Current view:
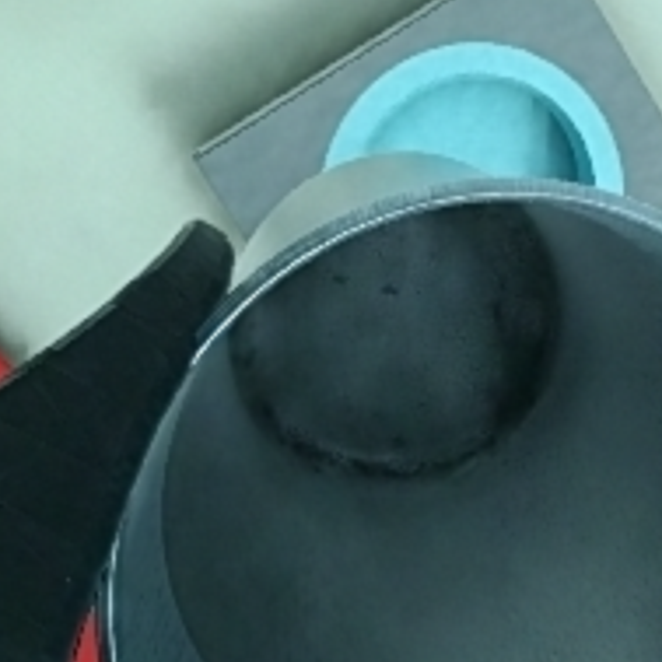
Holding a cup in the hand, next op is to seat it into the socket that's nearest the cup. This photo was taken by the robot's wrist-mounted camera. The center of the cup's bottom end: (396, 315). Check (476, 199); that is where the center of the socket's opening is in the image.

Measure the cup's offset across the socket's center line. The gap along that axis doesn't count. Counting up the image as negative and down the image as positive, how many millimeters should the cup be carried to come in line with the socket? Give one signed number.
-8 mm
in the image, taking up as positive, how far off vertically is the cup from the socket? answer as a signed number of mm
-8 mm
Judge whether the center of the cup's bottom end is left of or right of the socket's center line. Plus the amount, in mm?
left, 33 mm
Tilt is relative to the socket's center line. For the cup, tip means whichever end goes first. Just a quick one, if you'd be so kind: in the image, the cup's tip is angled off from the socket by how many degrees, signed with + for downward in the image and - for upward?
-2.8°
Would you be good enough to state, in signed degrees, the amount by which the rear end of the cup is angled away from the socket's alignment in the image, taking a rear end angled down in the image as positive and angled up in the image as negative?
+2.8°
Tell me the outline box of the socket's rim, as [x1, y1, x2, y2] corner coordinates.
[350, 72, 596, 326]
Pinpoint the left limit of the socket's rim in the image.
(349, 203)
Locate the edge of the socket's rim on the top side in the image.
(476, 72)
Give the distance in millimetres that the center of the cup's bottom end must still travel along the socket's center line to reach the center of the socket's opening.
Hard to tell at this size: about 70 to 97 mm. A closer look would help.
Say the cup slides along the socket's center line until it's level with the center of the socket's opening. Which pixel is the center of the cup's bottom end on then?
(350, 235)
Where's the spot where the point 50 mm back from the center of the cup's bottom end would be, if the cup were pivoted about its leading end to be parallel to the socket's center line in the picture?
(457, 419)
